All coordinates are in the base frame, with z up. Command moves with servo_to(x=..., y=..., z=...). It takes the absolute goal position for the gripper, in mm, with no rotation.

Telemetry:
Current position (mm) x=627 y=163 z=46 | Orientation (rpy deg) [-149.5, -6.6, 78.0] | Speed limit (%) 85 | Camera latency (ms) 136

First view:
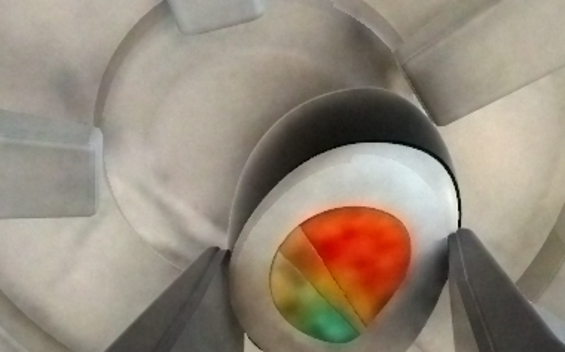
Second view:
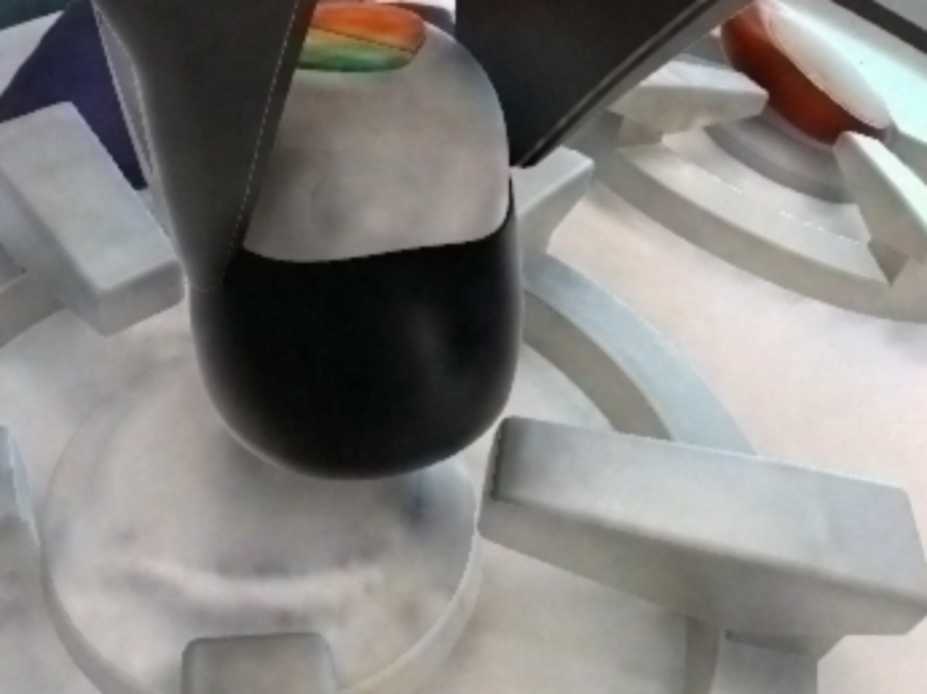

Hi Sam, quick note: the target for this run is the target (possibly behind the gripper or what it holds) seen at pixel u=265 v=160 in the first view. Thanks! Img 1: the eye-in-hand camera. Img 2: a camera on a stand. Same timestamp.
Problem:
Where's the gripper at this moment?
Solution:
x=627 y=163 z=46

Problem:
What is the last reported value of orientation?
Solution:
[-149.5, -6.6, 78.0]
